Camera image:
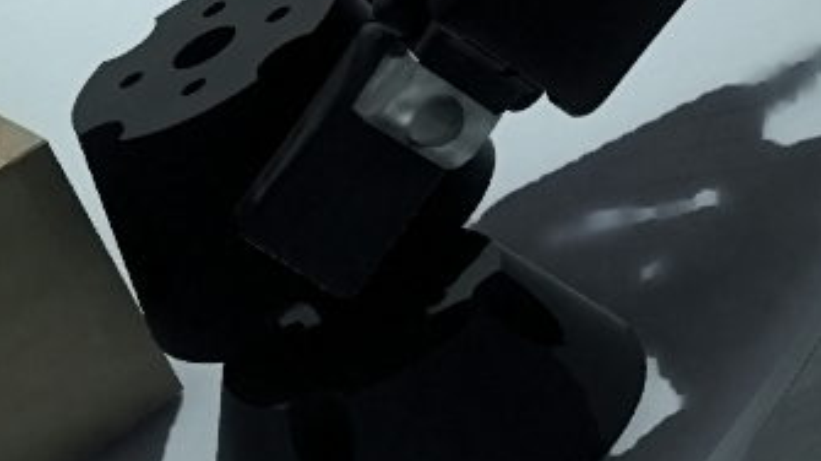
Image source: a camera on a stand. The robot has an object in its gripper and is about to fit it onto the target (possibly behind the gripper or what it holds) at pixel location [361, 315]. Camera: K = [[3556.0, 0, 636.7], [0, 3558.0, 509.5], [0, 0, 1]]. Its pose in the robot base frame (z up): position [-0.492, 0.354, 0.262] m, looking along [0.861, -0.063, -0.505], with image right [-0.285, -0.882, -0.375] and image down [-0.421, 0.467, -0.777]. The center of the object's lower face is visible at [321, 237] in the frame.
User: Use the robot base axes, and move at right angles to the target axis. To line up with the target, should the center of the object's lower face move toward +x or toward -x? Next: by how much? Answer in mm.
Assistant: -x, 25.8 mm
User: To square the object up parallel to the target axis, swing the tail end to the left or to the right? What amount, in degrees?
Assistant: Right, 4.1 degrees
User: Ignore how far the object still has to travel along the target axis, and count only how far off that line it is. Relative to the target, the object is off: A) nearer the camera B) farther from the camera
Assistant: B
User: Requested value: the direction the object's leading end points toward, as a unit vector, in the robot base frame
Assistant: [-0.01, -0.07, -1.00]
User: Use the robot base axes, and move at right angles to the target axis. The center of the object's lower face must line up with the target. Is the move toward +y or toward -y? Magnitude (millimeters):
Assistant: +y, 0.7 mm
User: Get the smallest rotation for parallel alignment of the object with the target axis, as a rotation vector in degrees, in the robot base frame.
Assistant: [4, -1, 0]
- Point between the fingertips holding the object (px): [219, 219]
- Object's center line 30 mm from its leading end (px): [228, 85]
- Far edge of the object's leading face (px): [287, 169]
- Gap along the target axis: 3.0 mm
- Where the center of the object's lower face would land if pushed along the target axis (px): [329, 252]
